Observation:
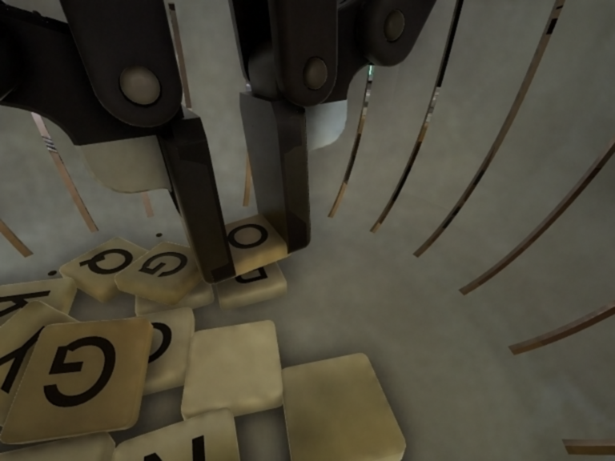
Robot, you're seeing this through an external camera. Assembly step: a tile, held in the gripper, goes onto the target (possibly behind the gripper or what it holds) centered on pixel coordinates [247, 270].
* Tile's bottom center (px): (249, 248)
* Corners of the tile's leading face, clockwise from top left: (208, 242), (266, 223), (293, 255), (227, 281)
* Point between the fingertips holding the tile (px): (248, 247)
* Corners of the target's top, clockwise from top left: (210, 259), (270, 247), (288, 283), (218, 300)
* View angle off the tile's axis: 52 degrees
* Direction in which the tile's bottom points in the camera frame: [0.03, 0.82, 0.58]
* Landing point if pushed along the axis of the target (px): (251, 267)
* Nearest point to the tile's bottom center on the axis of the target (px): (245, 251)
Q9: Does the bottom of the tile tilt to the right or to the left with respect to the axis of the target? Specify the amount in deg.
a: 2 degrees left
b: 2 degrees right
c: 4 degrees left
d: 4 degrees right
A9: d
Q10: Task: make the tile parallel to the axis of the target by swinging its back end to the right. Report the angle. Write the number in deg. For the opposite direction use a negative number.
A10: 4
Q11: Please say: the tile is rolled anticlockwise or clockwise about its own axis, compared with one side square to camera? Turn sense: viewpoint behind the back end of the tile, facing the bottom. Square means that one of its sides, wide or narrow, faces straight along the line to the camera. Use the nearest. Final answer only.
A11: Anticlockwise
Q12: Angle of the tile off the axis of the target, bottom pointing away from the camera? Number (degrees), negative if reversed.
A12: 4
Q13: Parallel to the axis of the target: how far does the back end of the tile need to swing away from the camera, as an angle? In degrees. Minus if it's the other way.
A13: 4
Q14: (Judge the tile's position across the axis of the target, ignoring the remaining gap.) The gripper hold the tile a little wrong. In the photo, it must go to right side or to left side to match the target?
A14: Left side
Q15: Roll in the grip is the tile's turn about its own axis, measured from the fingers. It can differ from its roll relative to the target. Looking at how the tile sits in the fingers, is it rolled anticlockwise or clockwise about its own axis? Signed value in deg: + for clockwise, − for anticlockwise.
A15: -1
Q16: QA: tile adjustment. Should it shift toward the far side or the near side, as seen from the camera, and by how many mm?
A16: Near side, 1.1 mm
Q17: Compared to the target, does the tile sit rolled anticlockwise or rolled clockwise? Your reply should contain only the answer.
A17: Anticlockwise
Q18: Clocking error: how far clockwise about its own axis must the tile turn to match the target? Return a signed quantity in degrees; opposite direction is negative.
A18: 8
